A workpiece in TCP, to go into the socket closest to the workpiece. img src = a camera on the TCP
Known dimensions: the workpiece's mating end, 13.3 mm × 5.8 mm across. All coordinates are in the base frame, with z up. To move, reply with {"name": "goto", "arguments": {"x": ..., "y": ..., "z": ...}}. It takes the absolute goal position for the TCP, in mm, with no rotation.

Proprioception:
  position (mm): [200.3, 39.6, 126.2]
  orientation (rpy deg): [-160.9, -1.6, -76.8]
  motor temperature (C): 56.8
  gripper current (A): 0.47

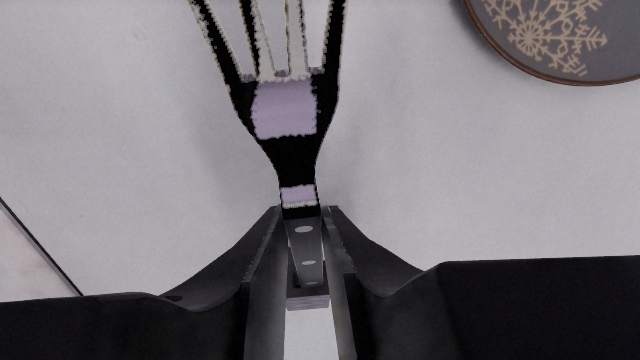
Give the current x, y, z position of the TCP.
[200.3, 39.6, 126.2]
